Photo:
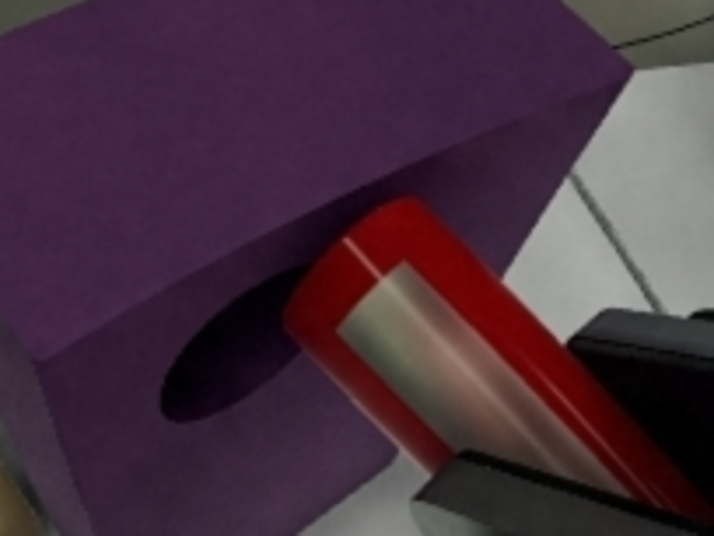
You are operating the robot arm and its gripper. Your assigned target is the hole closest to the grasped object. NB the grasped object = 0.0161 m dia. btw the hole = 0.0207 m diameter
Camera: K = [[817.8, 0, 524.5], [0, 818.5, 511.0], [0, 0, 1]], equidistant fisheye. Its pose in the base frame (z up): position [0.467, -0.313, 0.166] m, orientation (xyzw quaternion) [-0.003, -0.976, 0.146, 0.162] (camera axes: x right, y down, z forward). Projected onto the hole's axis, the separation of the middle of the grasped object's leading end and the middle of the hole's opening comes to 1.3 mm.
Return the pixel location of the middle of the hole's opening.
(253, 345)
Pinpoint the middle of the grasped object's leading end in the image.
(350, 263)
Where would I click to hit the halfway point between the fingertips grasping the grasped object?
(534, 482)
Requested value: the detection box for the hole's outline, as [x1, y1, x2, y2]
[159, 262, 342, 422]
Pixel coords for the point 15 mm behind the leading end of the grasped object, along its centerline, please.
(470, 384)
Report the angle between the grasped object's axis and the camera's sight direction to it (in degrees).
74.3
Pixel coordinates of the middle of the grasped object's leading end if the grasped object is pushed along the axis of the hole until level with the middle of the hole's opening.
(341, 252)
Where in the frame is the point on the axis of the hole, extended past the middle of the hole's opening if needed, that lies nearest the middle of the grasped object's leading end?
(261, 356)
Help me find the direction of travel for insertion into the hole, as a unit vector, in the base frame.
[0.65, -0.76, 0.00]
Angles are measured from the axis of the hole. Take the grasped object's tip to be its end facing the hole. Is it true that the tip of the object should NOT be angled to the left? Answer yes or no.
yes
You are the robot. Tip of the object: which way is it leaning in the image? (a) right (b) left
b
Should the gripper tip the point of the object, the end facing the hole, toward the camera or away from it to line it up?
Away from it
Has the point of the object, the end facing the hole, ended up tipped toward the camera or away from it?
Toward the camera
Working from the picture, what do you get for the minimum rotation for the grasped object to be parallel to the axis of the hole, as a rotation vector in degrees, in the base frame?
[3, 3, -6]
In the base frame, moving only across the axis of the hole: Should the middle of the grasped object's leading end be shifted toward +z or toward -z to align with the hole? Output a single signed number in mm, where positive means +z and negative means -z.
-7.3
